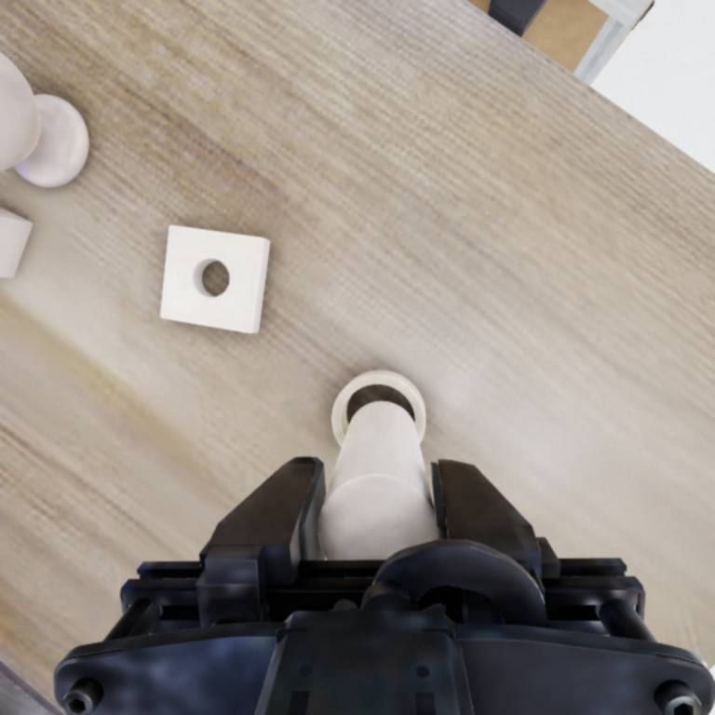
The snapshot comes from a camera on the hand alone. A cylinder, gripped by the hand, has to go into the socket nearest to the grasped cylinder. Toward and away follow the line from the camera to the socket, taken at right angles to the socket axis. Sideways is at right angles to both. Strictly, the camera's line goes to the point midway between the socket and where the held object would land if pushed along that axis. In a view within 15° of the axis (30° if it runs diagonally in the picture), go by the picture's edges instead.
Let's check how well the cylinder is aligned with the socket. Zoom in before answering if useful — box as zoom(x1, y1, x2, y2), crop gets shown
zoom(250, 320, 460, 530)
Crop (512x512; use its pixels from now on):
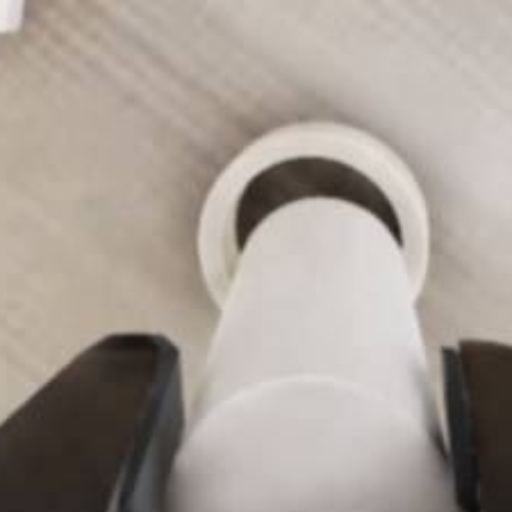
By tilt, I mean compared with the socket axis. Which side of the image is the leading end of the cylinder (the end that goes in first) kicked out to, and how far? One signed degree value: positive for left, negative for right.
4°
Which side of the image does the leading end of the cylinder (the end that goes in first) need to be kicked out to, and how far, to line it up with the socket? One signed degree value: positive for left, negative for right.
-4°
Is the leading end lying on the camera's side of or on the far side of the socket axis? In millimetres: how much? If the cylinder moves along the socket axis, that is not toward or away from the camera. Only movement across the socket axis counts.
far side, 3.8 mm
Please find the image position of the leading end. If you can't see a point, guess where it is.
[321, 279]
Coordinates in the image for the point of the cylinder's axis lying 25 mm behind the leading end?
[319, 322]
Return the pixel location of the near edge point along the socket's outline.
[343, 161]
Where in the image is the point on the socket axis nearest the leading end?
[309, 251]
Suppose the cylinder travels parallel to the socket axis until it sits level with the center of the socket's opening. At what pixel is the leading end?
[323, 274]
